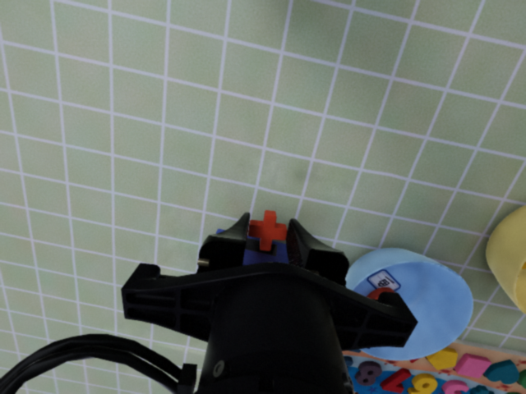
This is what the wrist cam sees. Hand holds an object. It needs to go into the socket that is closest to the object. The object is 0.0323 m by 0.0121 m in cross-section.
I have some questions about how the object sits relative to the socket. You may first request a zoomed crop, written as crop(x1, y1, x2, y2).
crop(210, 180, 310, 280)
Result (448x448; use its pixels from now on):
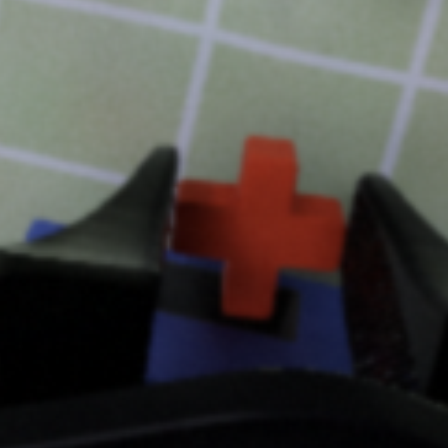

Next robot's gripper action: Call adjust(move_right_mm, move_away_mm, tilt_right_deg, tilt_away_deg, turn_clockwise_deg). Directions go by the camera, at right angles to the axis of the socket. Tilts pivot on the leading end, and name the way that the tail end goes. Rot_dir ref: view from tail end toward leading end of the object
adjust(-6.9, 3.7, 7, -19, 3)

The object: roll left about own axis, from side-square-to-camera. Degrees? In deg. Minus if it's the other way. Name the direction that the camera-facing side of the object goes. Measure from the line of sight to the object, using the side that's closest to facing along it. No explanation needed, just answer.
-6

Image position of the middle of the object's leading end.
[245, 303]

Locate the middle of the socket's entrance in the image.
[211, 296]

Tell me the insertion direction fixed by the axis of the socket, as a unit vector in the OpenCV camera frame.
[-0.20, 0.79, 0.58]

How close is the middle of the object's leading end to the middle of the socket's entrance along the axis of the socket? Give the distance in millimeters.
4.7 mm

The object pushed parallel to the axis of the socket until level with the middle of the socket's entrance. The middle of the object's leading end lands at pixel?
[240, 319]

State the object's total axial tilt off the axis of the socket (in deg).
20°
